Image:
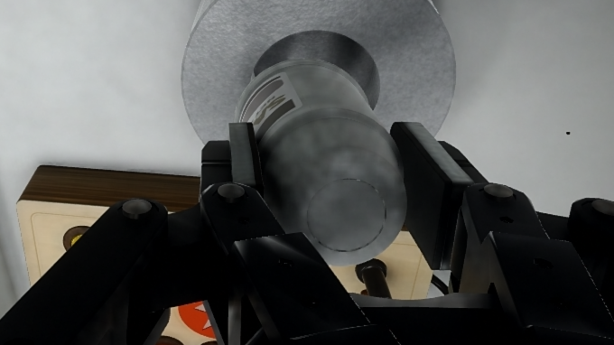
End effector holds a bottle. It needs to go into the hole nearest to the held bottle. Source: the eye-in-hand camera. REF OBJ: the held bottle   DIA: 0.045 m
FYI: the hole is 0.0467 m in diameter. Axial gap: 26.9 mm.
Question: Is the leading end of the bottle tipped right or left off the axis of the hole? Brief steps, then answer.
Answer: Leading end at (301, 125)
50 mm back along its center line: (331, 182)
If it were straight, that would be at (305, 229)
The difference has a component of 28.5 px right
At about 4.01 px/mm, that's 28.5 / 4.01 = 7.1 mm
Its rear end leans asin(7.1 / 50) = 8° that way, so its leading end points left
Answer: Left
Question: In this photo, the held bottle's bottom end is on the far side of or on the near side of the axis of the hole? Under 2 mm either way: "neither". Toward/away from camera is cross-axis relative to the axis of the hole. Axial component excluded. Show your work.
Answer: Leading end at (301, 125), hole at (314, 89)
Gap along the axis ≈ 26.9 mm
Pushed straight in, it lands at (300, 86)
Its miss has a component of 3.7 px to the near side
Scale that way ≈ 2.4 px/mm
Offset = 3.7 / 2.4 = 1.5 mm
Answer: neither
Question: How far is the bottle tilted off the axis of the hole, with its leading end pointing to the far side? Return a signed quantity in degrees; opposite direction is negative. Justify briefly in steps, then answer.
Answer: Leading end at (301, 125)
50 mm back along its center line: (331, 182)
If it were straight, that would be at (305, 229)
The difference has a component of 40.2 px to the near side
At about 3.1 px/mm, that's 40.2 / 3.1 = 13.0 mm
Its rear end leans asin(13.0 / 50) = 15° that way, so its leading end points to the far side
Answer: 15
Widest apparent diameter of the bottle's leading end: 139 px
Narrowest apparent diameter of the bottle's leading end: 130 px
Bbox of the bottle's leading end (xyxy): [232, 57, 370, 189]
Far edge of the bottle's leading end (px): (308, 189)
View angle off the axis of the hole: 29°
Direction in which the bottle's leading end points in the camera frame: [0.01, -0.24, 0.97]
